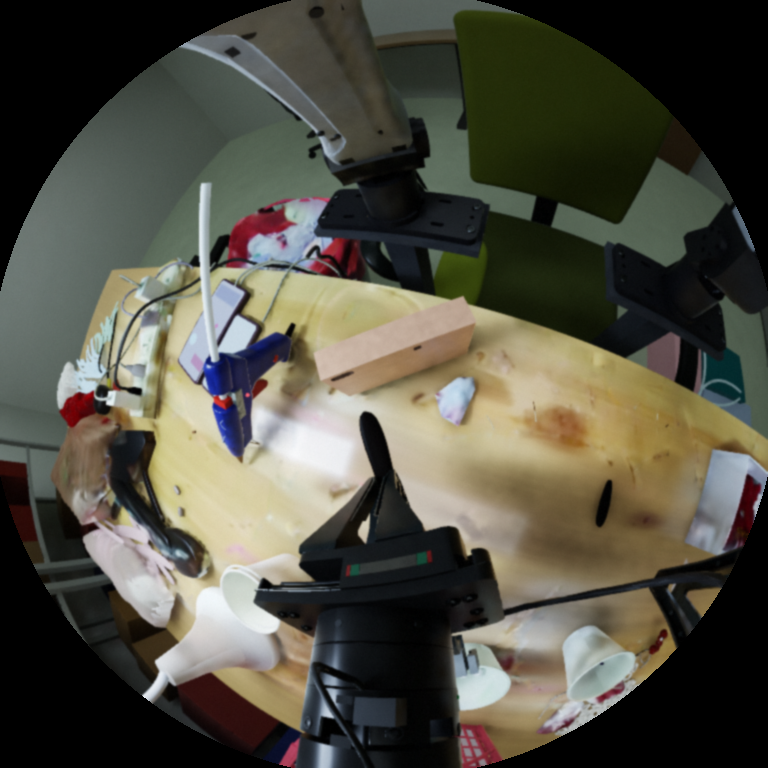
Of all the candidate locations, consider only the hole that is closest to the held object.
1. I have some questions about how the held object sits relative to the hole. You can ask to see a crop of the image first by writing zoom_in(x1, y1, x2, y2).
zoom_in(270, 350, 440, 520)
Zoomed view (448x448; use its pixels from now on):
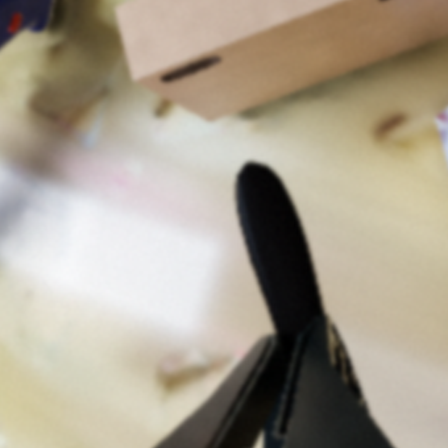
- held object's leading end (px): (250, 162)
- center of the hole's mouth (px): (190, 69)
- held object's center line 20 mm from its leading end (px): (272, 235)
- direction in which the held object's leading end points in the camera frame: [-0.29, -0.93, 0.22]
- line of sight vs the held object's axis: 82 degrees
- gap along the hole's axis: 30.7 mm
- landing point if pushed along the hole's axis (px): (218, 56)
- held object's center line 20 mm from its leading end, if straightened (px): (273, 234)
